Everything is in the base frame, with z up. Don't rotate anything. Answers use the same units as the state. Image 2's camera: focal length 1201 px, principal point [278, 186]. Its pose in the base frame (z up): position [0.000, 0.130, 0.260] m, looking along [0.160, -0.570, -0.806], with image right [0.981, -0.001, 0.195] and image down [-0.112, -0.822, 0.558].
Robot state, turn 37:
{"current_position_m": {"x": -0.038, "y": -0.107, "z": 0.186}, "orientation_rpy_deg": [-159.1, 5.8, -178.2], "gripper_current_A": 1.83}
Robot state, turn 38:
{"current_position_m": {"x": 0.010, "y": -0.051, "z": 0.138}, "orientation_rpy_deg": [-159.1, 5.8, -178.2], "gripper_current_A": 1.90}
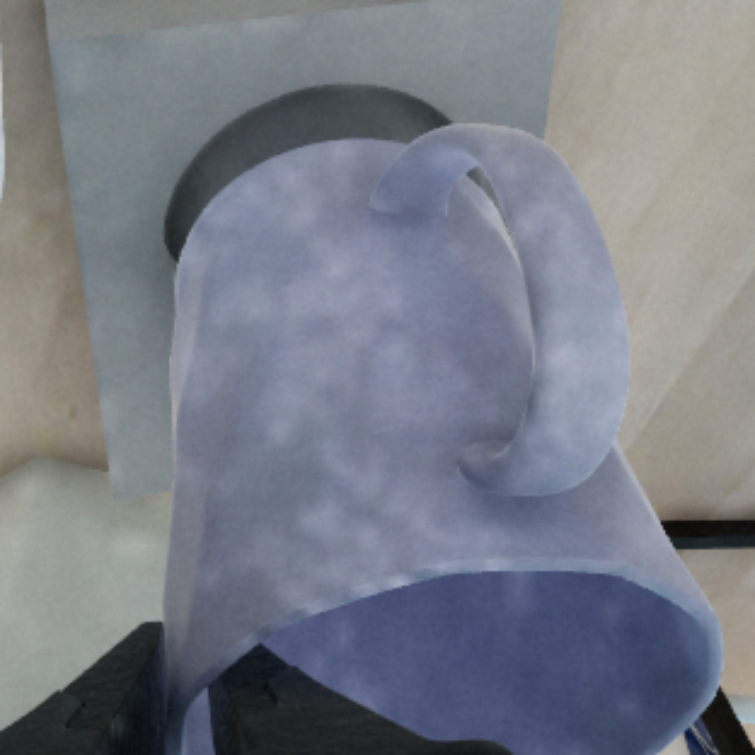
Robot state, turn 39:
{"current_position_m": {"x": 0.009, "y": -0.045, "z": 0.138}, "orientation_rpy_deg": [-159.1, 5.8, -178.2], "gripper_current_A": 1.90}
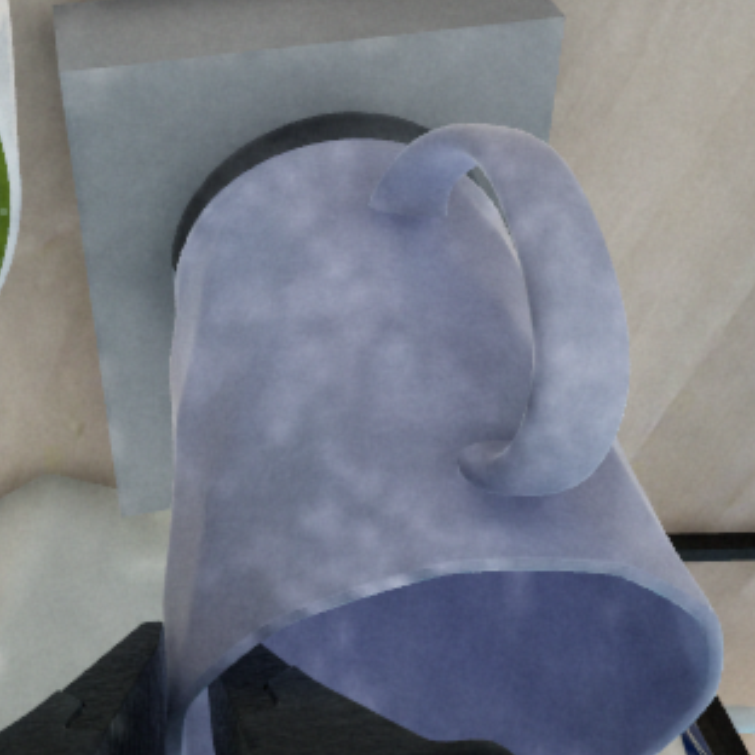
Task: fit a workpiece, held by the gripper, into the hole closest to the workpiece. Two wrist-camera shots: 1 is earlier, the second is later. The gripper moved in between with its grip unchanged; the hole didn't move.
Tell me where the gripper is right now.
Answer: {"x": 0.009, "y": -0.045, "z": 0.138}

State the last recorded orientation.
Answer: [-159.1, 5.8, -178.2]

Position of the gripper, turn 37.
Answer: {"x": -0.038, "y": -0.107, "z": 0.186}
